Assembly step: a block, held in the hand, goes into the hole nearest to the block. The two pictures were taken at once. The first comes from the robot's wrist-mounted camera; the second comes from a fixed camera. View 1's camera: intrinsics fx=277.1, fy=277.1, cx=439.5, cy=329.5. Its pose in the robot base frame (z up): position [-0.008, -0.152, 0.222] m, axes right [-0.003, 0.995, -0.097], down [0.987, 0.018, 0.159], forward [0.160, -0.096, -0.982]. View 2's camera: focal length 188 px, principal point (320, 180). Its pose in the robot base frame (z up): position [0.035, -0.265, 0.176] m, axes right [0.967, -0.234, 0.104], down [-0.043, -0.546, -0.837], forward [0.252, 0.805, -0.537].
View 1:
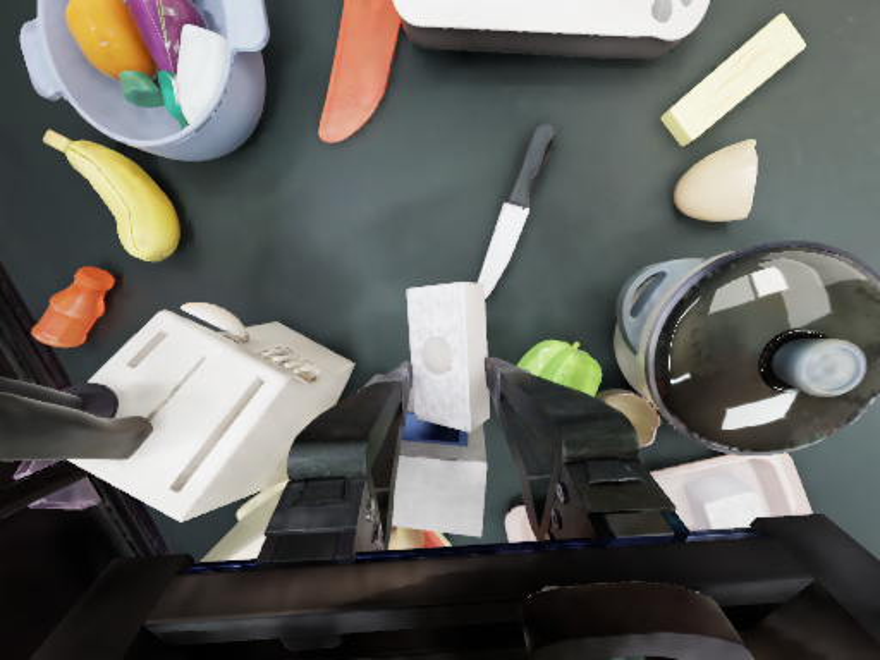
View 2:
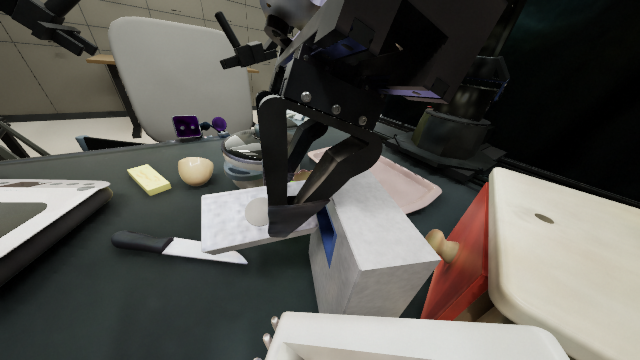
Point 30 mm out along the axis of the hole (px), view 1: (423, 373)
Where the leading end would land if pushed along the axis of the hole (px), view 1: (451, 428)
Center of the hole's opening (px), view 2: (323, 221)
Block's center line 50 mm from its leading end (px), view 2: (241, 219)
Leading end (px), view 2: (311, 206)
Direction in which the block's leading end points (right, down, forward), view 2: [0.95, -0.14, 0.27]
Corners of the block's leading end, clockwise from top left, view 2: (307, 179), (319, 226), (314, 232), (304, 189)

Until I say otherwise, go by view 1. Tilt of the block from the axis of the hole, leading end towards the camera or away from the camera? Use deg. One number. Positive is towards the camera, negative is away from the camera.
+5

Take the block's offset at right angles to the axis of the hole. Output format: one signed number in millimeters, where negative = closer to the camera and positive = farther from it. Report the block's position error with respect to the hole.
-2

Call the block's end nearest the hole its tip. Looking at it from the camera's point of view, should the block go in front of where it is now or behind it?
behind
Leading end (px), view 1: (451, 418)
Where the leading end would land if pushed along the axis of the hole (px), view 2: (319, 205)
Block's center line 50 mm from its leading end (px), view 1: (446, 326)

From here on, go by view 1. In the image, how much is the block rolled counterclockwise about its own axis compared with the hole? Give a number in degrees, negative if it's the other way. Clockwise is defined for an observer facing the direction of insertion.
-31

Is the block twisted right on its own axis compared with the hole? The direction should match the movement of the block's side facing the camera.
No
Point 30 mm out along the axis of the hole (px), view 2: (279, 225)

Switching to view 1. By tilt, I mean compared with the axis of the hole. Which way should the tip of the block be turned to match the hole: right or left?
Left
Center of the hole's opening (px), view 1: (421, 425)
